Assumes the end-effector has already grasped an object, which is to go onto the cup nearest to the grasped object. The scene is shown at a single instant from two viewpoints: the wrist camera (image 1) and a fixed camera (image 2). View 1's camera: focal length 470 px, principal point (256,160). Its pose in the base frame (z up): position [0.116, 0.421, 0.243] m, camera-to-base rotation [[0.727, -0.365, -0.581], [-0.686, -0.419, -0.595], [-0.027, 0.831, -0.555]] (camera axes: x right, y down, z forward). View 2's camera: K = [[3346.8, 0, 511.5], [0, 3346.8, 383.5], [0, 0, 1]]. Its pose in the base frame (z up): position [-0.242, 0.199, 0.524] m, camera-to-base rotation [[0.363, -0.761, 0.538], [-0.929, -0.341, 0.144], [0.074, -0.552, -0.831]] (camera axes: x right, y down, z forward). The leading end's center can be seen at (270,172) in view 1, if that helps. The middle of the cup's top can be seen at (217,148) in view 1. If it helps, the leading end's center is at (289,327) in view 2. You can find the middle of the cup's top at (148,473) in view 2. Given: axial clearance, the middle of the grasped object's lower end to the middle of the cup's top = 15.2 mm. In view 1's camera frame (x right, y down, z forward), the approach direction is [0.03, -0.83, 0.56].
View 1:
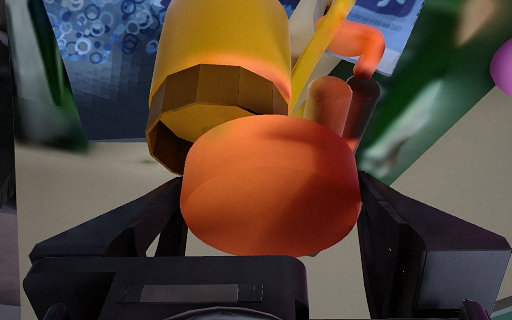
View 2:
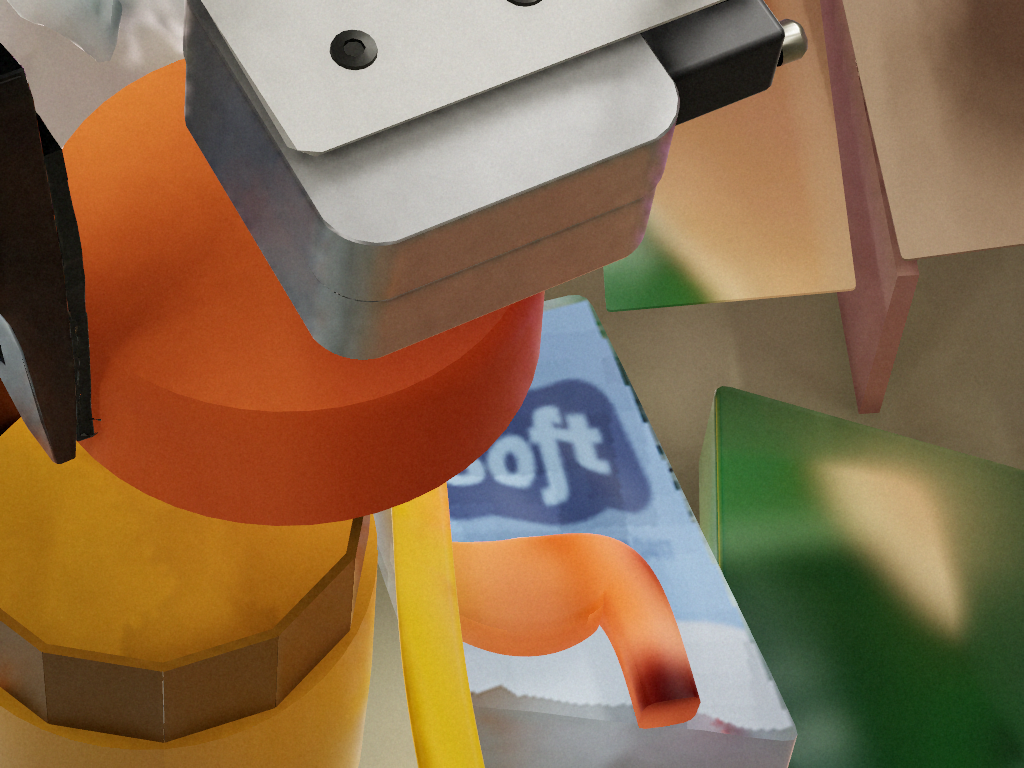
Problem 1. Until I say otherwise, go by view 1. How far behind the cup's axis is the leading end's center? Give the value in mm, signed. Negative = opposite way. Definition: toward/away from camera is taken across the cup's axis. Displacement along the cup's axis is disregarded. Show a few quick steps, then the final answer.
View 1: leading end at (270,172), cup at (217,148)
View 2: leading end at (289,327), cup at (148,473)
Let g be the gap along the axis, d the offset away from view 1's camera, and s the offset to the right in view 1
s ≈ 23.3 mm
In view 1 it looks 7.7 mm out along the axis: 0.82 g + 0.57 d - 0.04 s = 7.7
In view 2 it looks 19.6 mm out along the axis: 0.53 g - 0.81 d + 0.25 s = 19.6
Solving: g = 15.4 mm, d = -7.0 mm
Answer: -7.0
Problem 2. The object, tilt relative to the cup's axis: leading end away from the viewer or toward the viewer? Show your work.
If it were straight, the object would be seen about 58° from end-on
It's seen about 52° from end-on
Its back end leans 58 - 52 = 6° toward the viewer, so its leading end points away from the viewer
Answer: Away
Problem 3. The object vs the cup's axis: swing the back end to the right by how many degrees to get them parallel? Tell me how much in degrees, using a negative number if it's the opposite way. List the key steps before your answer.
Leading end at (270,172)
20 mm back along its center line: (270,212)
If it were straight, that would be at (269,215)
The difference has a component of 0.1 px to the right
At about 2.55 px/mm, that's 0.1 / 2.55 = 0.0 mm
Its back end leans asin(0.0 / 20) = 0° that way
Answer: 0
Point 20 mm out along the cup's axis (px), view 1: (213,187)
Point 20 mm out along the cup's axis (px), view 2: (145,394)
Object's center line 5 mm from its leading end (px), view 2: (288,304)
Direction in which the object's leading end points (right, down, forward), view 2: [-0.04, 0.62, 0.78]
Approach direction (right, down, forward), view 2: [-0.07, 0.55, 0.83]
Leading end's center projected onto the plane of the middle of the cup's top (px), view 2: (287,388)
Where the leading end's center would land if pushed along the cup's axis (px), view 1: (270,142)
